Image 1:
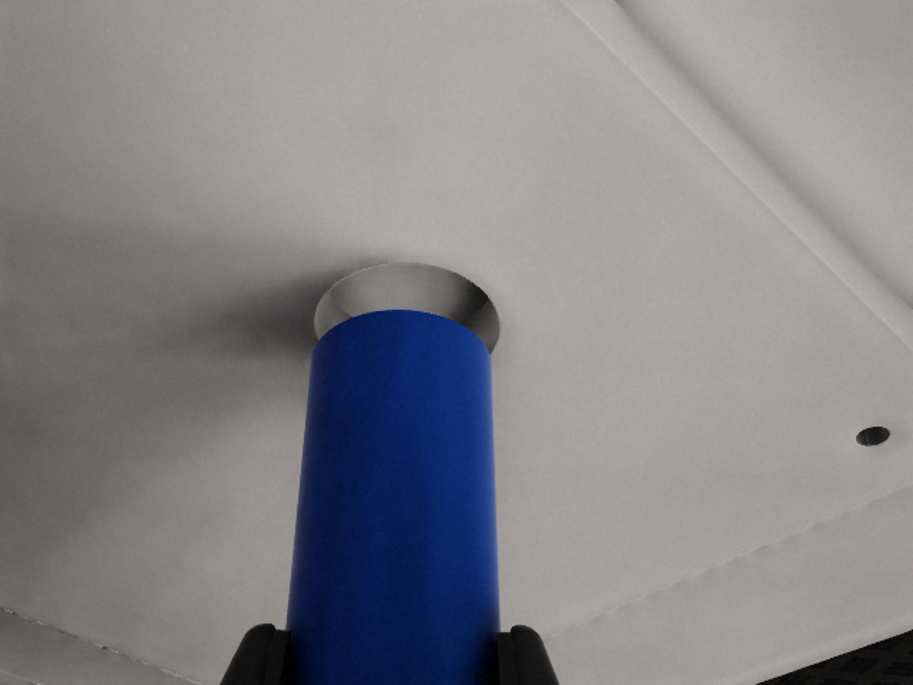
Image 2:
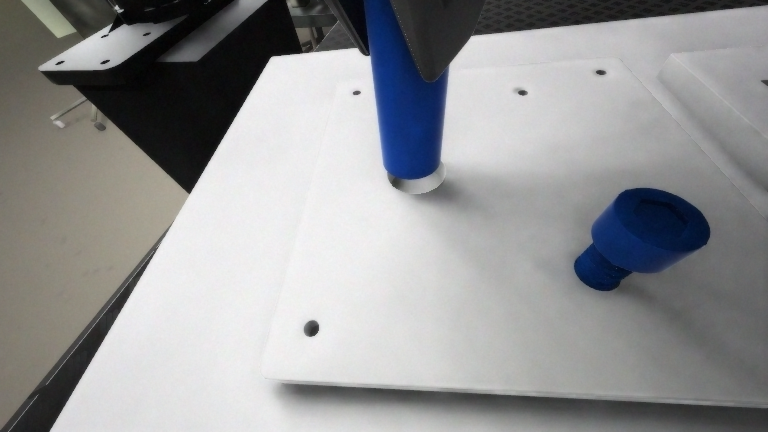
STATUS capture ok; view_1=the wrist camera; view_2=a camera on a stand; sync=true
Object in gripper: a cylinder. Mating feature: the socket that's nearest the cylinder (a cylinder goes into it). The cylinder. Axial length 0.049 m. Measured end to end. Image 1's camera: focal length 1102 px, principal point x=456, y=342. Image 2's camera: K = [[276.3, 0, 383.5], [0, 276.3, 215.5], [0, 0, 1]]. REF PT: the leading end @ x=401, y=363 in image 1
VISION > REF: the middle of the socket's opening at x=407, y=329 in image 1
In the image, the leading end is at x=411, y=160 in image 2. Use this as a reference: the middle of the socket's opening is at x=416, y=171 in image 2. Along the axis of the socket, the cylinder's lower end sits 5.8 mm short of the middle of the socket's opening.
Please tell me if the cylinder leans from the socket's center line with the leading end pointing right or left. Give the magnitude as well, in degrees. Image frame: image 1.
left, 1°
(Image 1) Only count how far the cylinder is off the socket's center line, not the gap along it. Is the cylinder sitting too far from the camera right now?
No
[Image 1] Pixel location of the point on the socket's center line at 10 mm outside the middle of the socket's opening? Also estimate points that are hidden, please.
x=403, y=414
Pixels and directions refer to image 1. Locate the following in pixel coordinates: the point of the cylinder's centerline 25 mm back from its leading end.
x=393, y=631
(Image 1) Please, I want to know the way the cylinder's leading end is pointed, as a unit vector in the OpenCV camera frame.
[-0.01, -0.78, 0.62]
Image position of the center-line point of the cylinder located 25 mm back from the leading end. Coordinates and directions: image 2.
x=410, y=66
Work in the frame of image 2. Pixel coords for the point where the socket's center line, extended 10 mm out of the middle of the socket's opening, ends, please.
x=415, y=144
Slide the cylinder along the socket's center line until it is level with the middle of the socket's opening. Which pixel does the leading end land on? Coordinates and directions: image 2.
x=412, y=175
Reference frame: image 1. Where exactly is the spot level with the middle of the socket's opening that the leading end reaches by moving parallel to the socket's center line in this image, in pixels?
x=404, y=315
